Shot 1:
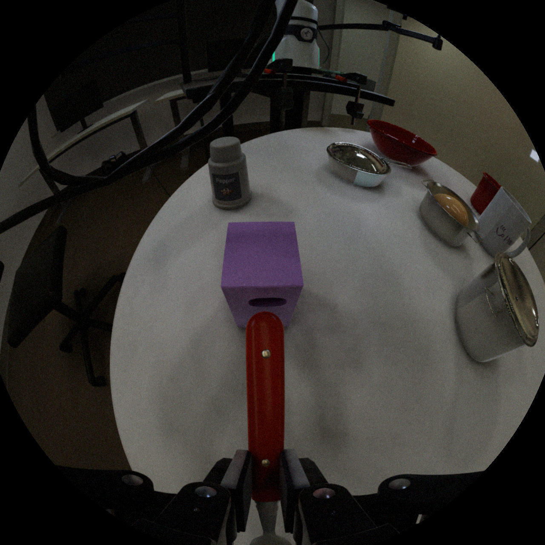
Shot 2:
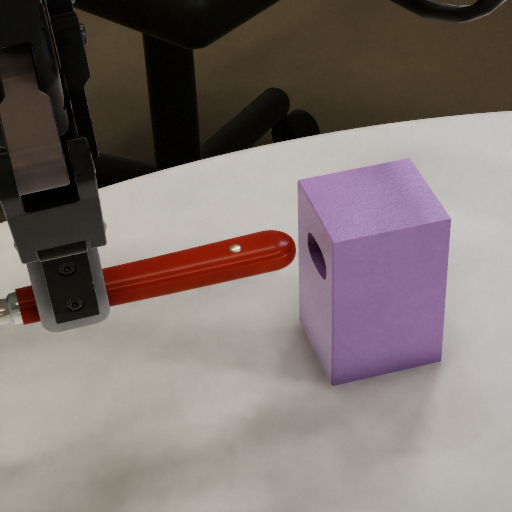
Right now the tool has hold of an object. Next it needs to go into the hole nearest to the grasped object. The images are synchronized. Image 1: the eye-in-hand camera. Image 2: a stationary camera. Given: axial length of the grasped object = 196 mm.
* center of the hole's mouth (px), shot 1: [267, 302]
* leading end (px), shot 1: [264, 311]
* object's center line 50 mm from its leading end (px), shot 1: [267, 420]
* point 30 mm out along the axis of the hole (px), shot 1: [269, 362]
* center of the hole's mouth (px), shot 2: [316, 255]
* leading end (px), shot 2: [294, 244]
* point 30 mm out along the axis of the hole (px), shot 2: [229, 274]
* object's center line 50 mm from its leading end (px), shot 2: [147, 282]
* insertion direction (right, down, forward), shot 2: [0.96, -0.20, 0.21]
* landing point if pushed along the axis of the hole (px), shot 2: [315, 240]
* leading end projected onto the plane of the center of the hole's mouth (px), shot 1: [264, 298]

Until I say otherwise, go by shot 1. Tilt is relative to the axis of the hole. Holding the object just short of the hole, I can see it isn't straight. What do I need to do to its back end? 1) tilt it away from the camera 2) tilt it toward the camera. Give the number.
2

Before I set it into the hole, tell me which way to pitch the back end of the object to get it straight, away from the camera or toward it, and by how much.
Toward the camera by 3.9°

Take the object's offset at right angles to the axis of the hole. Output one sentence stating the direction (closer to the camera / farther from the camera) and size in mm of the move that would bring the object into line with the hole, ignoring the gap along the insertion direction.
Move it 5 mm farther from the camera.

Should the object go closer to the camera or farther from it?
Farther

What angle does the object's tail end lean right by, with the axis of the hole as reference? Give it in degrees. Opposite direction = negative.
-0.7

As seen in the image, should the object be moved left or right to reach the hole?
Right

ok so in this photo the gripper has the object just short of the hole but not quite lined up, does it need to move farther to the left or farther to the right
farther to the right
